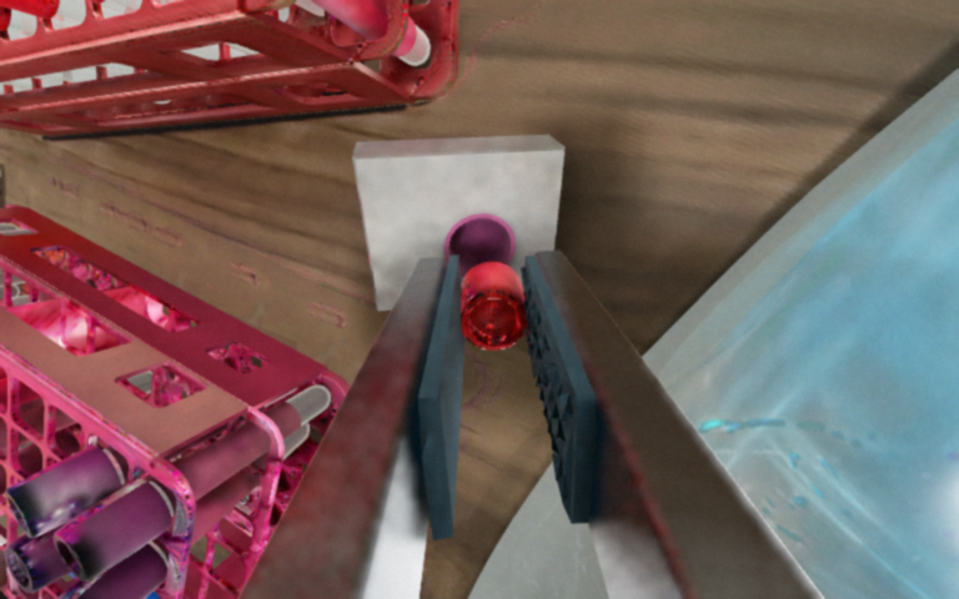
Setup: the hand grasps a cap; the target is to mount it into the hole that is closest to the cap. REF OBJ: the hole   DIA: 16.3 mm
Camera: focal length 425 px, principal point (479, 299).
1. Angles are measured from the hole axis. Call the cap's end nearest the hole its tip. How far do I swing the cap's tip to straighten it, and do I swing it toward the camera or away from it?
10°, toward the camera

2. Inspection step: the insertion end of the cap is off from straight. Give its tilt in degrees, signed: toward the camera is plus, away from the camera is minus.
-10°

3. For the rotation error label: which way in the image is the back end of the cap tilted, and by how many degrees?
Left, 6°

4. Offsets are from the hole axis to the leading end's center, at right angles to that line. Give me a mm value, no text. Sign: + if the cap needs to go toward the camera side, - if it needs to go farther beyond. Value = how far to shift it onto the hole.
4.0

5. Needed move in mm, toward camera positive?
4.0 mm
